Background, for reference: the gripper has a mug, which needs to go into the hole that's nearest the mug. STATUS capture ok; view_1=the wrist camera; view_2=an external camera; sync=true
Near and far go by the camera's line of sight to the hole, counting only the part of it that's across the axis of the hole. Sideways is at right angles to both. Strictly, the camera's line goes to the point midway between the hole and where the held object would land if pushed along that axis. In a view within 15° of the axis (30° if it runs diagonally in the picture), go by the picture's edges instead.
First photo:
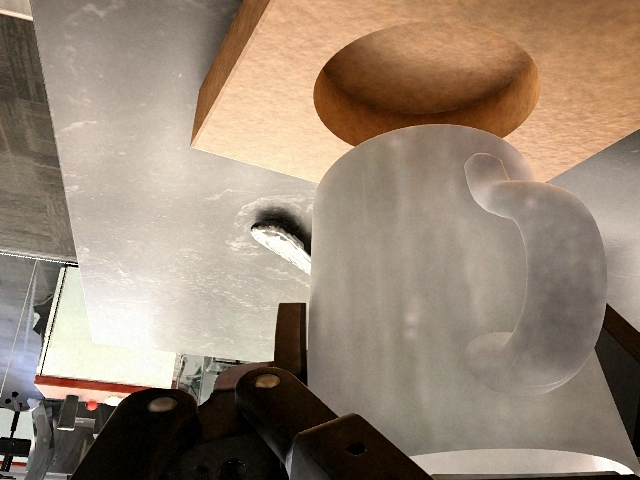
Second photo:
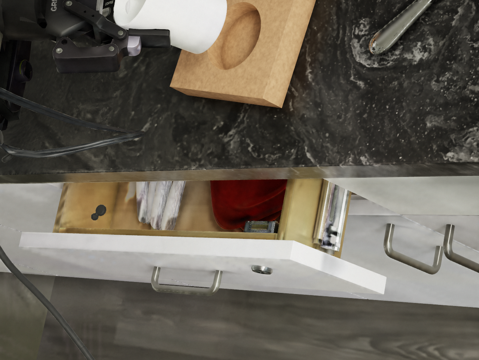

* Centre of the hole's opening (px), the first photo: (423, 101)
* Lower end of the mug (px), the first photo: (421, 199)
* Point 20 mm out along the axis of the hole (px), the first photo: (424, 155)
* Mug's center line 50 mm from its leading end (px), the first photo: (443, 354)
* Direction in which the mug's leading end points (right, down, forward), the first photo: [-0.02, -0.81, 0.59]
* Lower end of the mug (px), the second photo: (208, 23)
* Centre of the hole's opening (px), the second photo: (233, 35)
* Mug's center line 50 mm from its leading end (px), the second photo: (164, 3)
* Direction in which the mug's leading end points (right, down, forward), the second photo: [0.80, 0.28, 0.52]
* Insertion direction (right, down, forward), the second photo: [0.66, 0.28, 0.69]
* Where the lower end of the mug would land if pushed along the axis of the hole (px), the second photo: (233, 36)
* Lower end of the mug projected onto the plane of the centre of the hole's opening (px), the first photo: (420, 100)
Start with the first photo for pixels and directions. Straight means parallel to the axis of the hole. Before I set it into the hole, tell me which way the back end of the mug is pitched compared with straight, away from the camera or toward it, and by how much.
Toward the camera by 11°
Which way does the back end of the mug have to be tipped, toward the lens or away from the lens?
Away from the lens
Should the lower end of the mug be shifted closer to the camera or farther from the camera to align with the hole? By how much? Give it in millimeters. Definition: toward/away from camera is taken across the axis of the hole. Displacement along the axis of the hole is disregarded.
Farther, 0.5 mm
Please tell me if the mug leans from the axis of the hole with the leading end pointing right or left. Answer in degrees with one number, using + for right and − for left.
-6
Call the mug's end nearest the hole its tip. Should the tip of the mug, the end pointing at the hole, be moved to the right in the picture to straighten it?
Yes
